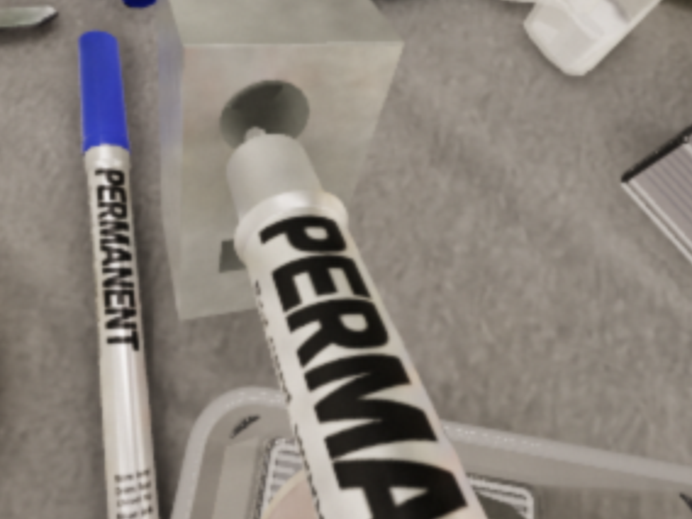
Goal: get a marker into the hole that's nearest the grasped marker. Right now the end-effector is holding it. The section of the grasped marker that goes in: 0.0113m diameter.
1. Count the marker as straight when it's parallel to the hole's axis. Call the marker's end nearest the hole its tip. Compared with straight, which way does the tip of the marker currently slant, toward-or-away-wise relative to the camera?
Away from the camera
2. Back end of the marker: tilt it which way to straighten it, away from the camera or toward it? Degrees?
Away from the camera, 3.3°
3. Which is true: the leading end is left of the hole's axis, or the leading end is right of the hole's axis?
Left
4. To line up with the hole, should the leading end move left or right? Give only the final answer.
Right
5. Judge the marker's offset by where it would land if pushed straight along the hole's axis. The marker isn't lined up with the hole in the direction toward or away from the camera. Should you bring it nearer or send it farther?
Farther
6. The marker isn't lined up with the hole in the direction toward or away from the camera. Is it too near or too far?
Too near
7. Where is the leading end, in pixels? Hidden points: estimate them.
[253, 131]
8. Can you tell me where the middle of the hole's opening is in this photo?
[265, 119]
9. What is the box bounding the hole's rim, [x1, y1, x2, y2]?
[219, 80, 309, 155]
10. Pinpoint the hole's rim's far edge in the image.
[277, 151]
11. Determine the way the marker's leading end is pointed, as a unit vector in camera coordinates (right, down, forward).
[-0.27, -0.68, 0.69]
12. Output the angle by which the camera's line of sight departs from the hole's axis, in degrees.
40.7 deg
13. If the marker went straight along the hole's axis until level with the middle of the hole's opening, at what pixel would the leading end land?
[249, 119]
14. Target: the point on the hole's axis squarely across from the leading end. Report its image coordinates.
[270, 131]
